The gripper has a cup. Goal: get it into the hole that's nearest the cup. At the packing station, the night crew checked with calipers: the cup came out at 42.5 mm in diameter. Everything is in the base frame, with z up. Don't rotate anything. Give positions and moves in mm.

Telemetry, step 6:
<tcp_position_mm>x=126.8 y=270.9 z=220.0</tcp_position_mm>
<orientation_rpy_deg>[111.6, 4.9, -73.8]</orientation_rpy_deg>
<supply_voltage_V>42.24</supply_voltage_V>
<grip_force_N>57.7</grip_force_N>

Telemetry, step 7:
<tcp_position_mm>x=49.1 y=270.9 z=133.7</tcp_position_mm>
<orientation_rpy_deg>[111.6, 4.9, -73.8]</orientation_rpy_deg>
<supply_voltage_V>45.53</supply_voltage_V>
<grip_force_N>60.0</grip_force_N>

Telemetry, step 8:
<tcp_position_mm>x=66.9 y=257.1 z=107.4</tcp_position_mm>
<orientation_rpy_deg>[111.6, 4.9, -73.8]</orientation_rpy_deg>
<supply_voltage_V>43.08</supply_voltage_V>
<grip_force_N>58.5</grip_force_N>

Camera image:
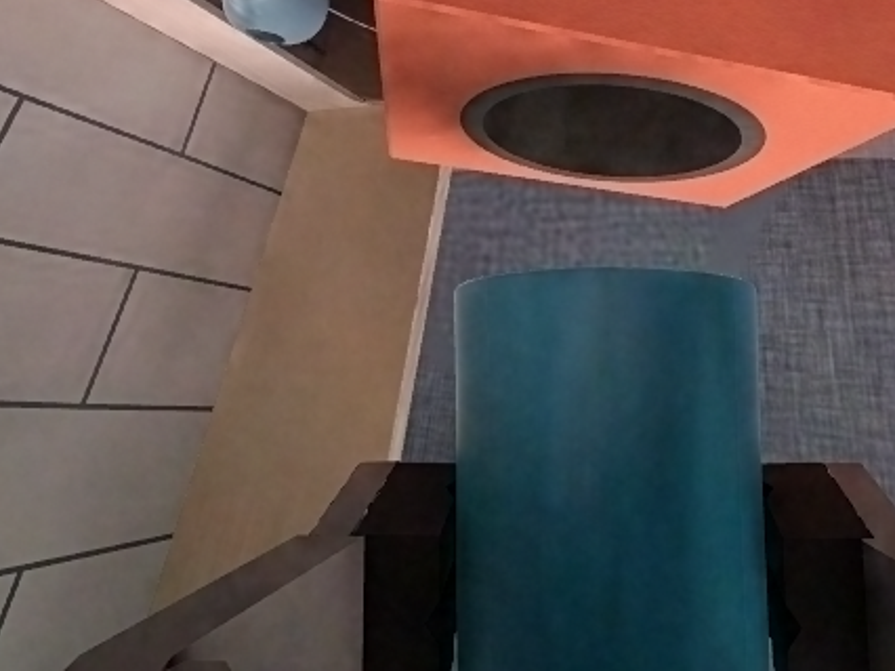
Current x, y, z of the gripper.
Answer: x=66.9 y=257.1 z=107.4
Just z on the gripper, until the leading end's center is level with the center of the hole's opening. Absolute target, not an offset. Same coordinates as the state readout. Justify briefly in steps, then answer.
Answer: Now at x=66.9 y=257.1 z=107.4
Move by x=0.0 y=0.0 z=-25.4
x: 66.9 + 0.0 = 66.9
y: 257.1 + 0.0 = 257.1
z: 107.4 - 25.4 = 82.0
=> x=66.9 y=257.1 z=82.0
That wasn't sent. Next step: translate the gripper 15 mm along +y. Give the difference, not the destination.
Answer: x=0.0 y=15.0 z=0.0
